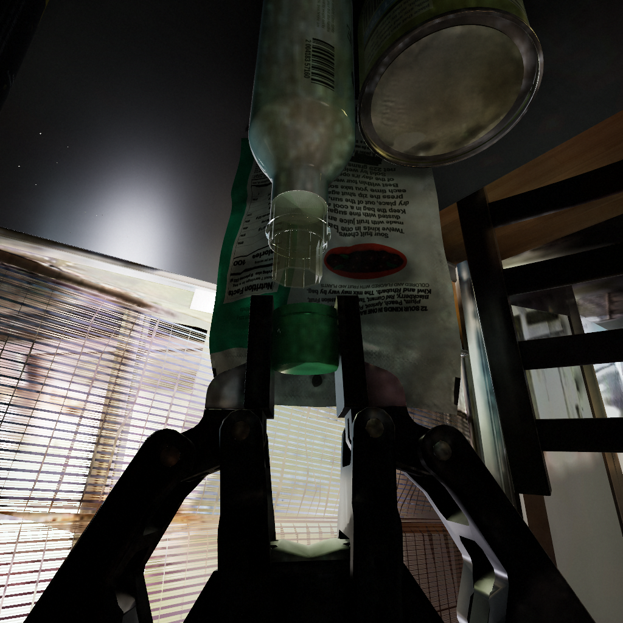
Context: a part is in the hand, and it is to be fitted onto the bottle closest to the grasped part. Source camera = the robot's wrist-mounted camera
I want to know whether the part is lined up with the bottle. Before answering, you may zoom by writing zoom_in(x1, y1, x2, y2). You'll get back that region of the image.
zoom_in(230, 200, 390, 360)
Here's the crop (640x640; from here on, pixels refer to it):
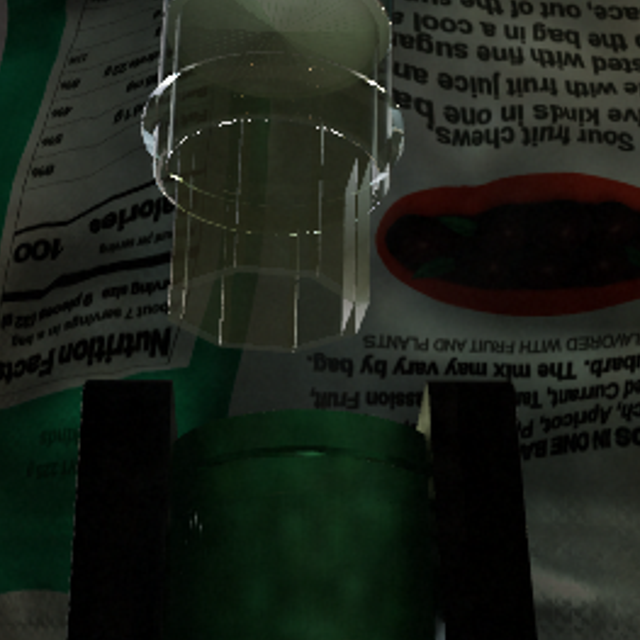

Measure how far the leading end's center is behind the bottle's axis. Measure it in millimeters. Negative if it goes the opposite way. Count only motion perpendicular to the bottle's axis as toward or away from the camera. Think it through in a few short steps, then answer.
Leading end at (304, 458), bottle at (266, 311)
Gap along the axis ≈ 16.8 mm
Pushed straight on, it lands at (309, 289)
Its miss has a component of 23.6 px toward the viewer
Scale that way ≈ 4.54 px/mm
Offset = 23.6 / 4.54 = 5.2 mm
Final answer: -5.2

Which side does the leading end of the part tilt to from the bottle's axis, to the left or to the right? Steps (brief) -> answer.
Leading end at (304, 458)
10 mm back along its center line: (304, 565)
If it were straight, that would be at (301, 565)
The difference has a component of 3.1 px to the right
At about 11.41 px/mm, that's 3.1 / 11.41 = 0.3 mm
Its back end leans asin(0.3 / 10) = 2° that way, so its leading end points to the left
Final answer: Left
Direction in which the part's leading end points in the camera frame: [0.00, -0.94, 0.35]
